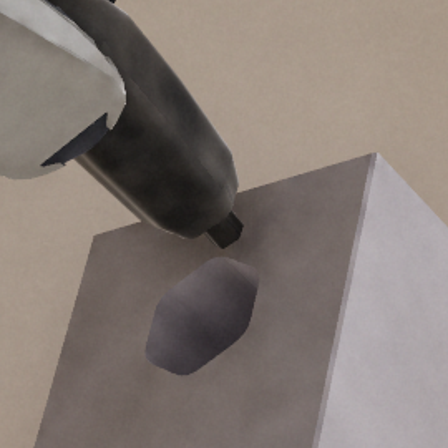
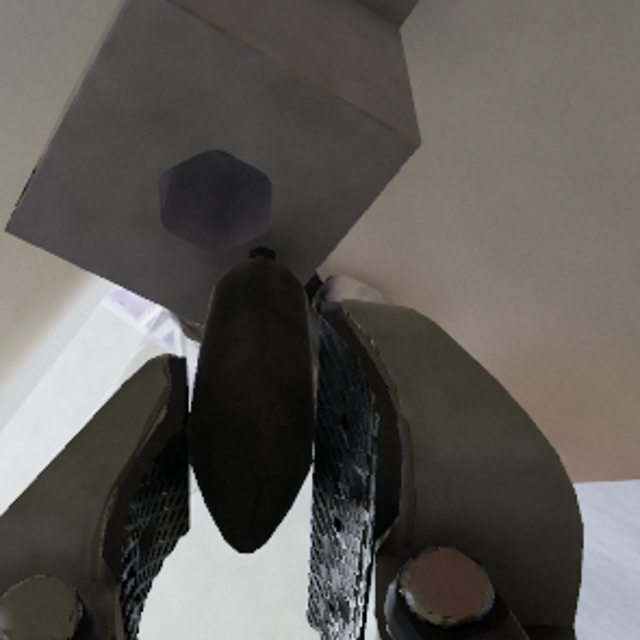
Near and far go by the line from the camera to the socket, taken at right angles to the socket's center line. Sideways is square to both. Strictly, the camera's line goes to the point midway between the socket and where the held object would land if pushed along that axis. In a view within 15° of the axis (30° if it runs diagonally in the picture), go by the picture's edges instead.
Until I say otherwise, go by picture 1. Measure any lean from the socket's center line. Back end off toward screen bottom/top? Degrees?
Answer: Toward screen top, 4°

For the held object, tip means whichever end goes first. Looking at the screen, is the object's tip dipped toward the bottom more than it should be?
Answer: Yes

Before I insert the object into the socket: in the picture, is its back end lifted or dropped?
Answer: Lifted

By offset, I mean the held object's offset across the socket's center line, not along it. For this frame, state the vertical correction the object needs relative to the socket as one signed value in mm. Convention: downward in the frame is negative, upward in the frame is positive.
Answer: -11.4 mm
